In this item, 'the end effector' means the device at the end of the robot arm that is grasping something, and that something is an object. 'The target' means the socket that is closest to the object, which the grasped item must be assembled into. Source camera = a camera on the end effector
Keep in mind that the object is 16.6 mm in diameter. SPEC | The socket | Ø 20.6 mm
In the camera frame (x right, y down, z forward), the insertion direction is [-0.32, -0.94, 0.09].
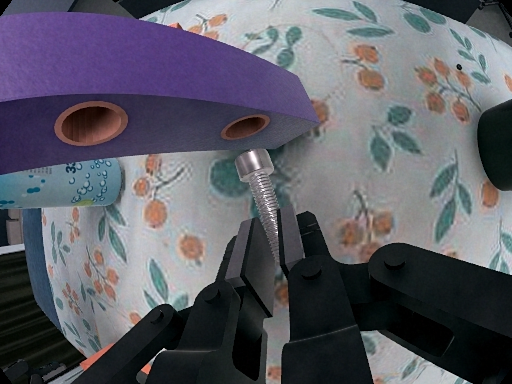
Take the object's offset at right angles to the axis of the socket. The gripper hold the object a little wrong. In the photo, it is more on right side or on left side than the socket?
Left side
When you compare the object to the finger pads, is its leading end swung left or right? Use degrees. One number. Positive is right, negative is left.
0
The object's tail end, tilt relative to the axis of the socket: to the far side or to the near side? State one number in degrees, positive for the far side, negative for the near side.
-7
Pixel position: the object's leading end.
(250,156)
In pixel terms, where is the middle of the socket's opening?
(245,128)
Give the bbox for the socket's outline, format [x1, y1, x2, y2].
[225, 117, 265, 137]
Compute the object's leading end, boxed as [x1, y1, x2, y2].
[234, 147, 267, 164]
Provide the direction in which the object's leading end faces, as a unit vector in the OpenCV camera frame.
[-0.31, -0.93, 0.21]
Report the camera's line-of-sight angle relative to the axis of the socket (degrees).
68°
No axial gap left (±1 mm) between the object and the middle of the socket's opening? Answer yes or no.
no
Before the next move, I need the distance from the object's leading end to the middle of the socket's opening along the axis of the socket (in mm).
14 mm
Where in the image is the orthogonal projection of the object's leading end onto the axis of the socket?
(255,154)
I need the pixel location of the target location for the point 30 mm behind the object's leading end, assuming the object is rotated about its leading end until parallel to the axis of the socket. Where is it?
(271,216)
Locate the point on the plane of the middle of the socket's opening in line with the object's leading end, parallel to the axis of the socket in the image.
(241,130)
